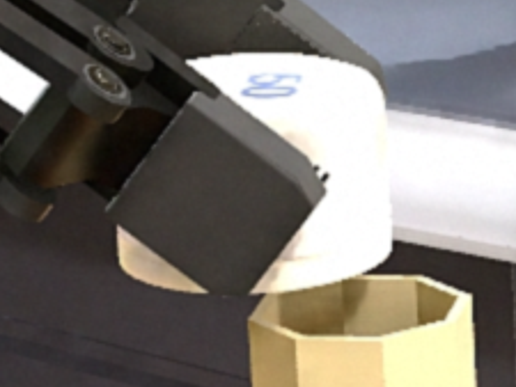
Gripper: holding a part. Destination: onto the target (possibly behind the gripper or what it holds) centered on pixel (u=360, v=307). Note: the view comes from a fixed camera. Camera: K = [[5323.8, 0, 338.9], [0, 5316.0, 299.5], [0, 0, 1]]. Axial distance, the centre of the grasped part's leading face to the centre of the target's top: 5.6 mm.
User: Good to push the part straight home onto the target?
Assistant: Not yet. Shift the part 12 mm right and 6 mm toward the camera. Then slide it straight on.
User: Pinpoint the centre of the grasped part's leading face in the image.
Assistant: (255, 253)
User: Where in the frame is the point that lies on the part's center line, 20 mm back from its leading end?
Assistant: (246, 91)
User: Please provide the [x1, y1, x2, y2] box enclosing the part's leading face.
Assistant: [119, 212, 392, 296]
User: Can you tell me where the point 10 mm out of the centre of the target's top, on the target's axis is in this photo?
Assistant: (355, 226)
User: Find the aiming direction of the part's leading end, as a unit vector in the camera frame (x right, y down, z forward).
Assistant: [0.05, 0.95, 0.31]
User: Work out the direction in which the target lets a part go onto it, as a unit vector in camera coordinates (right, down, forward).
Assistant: [0.05, 0.95, 0.30]
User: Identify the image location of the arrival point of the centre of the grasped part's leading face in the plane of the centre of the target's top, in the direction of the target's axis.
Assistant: (258, 298)
